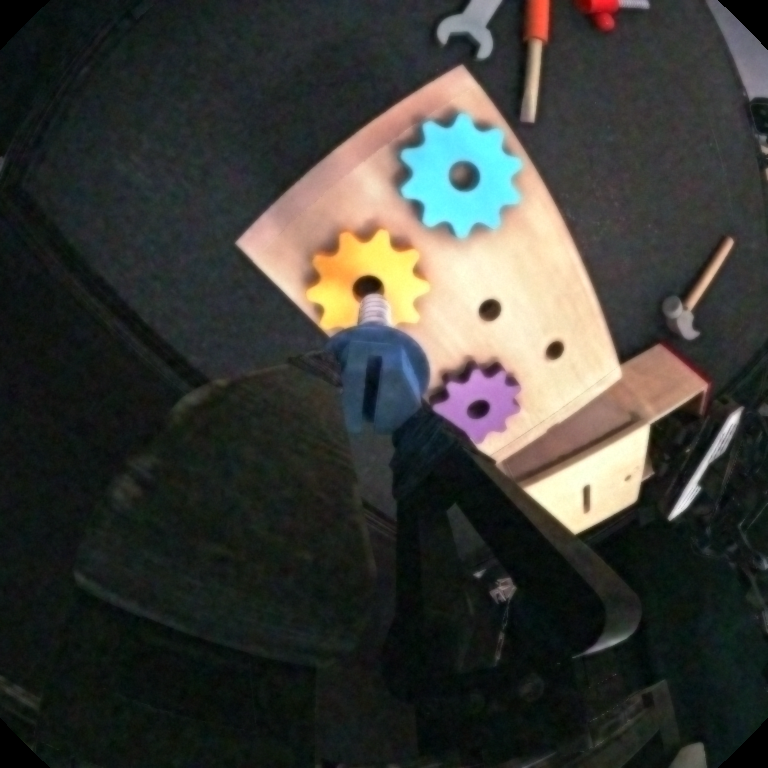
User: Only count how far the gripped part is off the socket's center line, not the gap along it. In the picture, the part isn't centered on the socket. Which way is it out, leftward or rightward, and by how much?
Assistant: Rightward, 1.3 mm

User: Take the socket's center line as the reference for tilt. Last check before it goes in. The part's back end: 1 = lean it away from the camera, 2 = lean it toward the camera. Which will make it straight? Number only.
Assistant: 2

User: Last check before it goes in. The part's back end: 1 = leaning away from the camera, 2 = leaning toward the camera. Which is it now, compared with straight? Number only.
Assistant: 1

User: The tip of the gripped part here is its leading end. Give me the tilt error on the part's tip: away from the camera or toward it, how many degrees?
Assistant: Toward the camera, 4°

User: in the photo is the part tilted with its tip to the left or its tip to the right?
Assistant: right

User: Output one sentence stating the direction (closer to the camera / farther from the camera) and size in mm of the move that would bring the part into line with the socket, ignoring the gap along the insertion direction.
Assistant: Move it 3.6 mm closer to the camera.
